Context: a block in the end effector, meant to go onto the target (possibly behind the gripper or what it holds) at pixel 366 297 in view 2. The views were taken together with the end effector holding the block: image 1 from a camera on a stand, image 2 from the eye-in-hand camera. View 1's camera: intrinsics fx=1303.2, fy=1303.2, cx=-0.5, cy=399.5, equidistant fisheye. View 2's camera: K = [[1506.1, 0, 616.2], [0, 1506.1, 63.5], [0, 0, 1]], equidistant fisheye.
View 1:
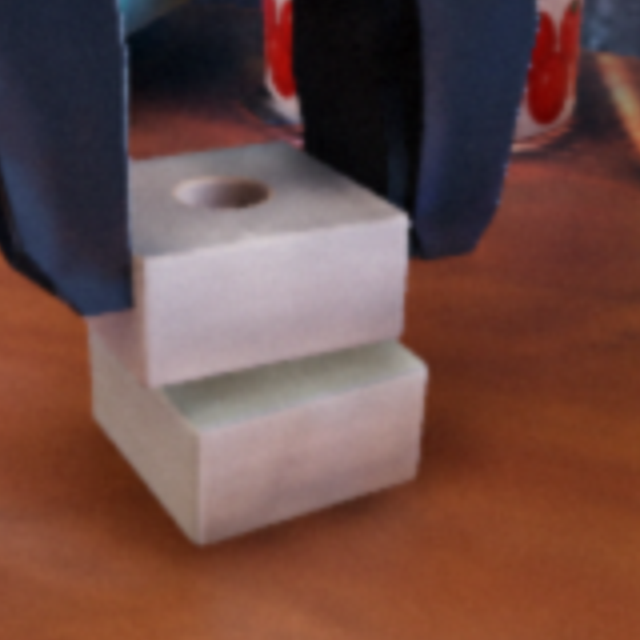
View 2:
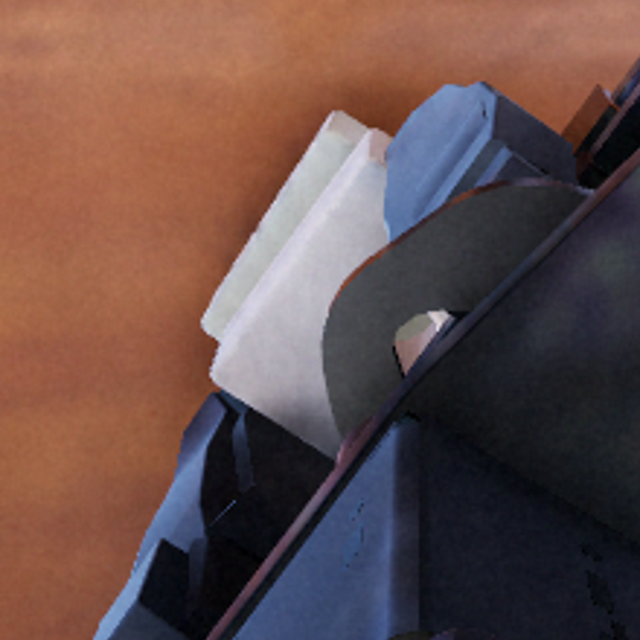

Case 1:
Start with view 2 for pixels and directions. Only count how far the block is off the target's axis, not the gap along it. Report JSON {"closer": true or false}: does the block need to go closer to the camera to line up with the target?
{"closer": false}
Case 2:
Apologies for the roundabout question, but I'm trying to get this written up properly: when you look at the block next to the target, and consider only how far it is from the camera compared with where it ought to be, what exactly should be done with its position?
Move it farther from the camera
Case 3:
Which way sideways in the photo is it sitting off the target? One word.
right
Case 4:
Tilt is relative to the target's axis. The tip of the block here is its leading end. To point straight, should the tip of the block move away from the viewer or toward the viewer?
away
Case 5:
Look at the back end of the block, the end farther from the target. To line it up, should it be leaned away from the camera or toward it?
Toward it
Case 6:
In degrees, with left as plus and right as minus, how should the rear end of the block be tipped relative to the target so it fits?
+2°
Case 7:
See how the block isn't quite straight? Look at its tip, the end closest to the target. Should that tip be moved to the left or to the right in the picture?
Right
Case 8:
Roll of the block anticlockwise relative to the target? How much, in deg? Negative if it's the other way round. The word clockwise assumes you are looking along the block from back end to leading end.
-2
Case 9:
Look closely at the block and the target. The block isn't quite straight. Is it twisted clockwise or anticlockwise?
clockwise
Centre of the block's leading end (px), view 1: [221, 311]
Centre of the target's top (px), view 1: [252, 335]
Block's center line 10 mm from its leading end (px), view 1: [222, 230]
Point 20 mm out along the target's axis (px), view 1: [252, 172]
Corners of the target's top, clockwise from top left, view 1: [82, 308], [297, 258], [433, 365], [193, 432]
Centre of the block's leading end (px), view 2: [399, 301]
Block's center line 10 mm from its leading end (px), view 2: [398, 331]
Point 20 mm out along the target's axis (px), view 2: [357, 348]
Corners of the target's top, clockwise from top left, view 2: [326, 124], [542, 263], [406, 460], [194, 328]
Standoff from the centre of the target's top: 2.2 mm
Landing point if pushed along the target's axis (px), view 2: [399, 296]
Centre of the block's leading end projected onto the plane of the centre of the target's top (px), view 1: [221, 327]
